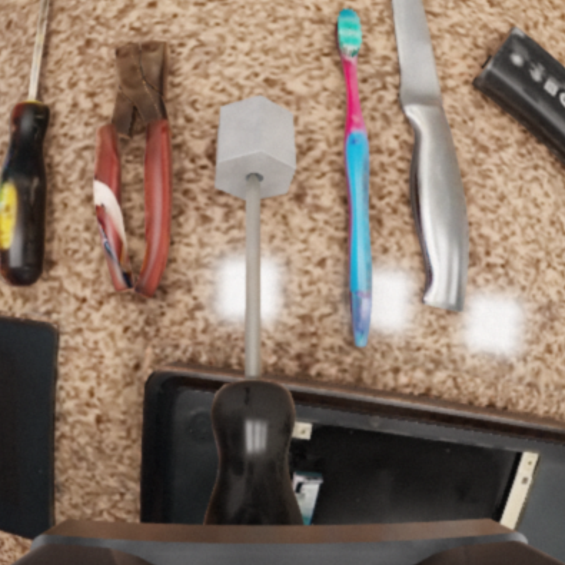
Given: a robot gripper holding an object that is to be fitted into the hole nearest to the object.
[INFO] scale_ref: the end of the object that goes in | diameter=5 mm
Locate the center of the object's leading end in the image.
[253, 174]
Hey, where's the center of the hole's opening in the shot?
[254, 178]
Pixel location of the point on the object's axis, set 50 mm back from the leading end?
[253, 299]
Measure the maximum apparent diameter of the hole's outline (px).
18 px
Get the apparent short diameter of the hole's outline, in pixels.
11 px
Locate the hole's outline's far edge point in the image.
[254, 183]
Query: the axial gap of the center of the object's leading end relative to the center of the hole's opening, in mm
1 mm
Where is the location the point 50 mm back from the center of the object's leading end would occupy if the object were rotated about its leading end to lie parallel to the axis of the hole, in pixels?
[253, 297]
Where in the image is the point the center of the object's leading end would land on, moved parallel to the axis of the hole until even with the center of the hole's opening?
[253, 172]
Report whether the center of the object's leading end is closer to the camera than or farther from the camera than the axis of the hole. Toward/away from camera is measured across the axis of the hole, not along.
Closer
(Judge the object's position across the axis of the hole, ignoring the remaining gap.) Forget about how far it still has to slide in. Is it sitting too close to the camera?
Yes
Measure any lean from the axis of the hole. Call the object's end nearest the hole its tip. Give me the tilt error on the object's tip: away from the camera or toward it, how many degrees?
Toward the camera, 2°
